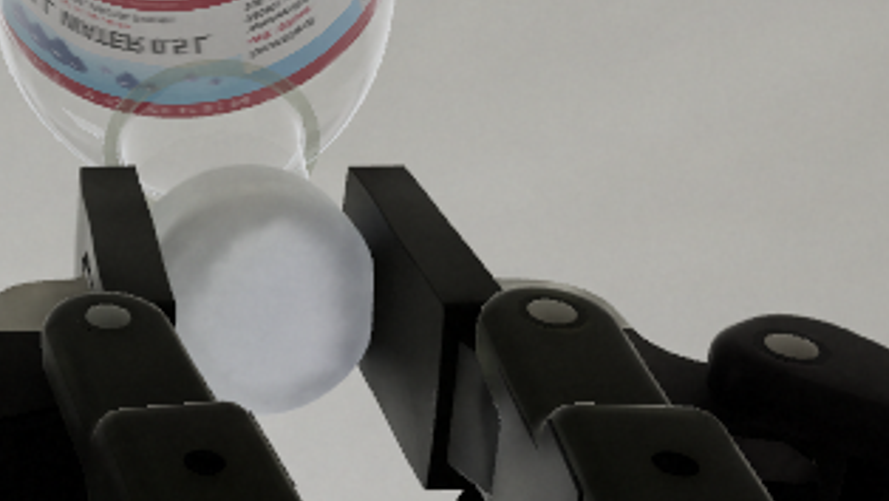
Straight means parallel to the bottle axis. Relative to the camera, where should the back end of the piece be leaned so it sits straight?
Away from the camera

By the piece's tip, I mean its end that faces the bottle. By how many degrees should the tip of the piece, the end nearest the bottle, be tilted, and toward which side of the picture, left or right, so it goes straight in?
8° to the right

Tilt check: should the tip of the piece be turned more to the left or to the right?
right

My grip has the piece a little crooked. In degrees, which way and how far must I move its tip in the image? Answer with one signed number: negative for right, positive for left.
-8°

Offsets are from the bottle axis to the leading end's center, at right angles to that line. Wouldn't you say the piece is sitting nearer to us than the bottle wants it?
No

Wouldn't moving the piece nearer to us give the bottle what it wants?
Yes

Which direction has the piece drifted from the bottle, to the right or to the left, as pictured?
It has drifted to the right.
